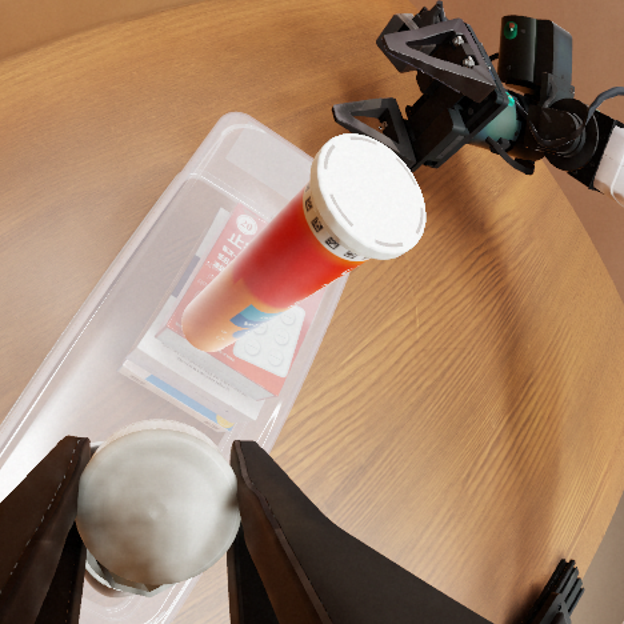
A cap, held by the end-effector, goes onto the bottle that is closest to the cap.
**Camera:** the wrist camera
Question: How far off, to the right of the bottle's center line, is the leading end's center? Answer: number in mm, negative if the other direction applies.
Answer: -0.4

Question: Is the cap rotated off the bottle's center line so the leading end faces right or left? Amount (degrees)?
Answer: 12.9° right

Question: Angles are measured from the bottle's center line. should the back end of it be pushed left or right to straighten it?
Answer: right

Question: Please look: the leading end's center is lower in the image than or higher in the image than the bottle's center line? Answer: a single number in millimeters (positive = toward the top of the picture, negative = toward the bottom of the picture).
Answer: +14.8

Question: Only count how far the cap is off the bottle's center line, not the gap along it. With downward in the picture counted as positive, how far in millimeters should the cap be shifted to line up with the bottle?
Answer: +14.8 mm

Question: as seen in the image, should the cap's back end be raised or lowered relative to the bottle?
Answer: it should be raised.

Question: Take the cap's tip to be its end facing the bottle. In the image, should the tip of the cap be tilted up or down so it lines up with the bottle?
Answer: down
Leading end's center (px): (158, 491)
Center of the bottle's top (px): (146, 548)
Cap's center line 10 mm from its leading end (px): (158, 503)
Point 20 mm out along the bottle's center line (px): (168, 569)
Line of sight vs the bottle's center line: 16.7°
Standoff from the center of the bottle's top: 13.1 mm
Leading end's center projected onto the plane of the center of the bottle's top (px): (145, 486)
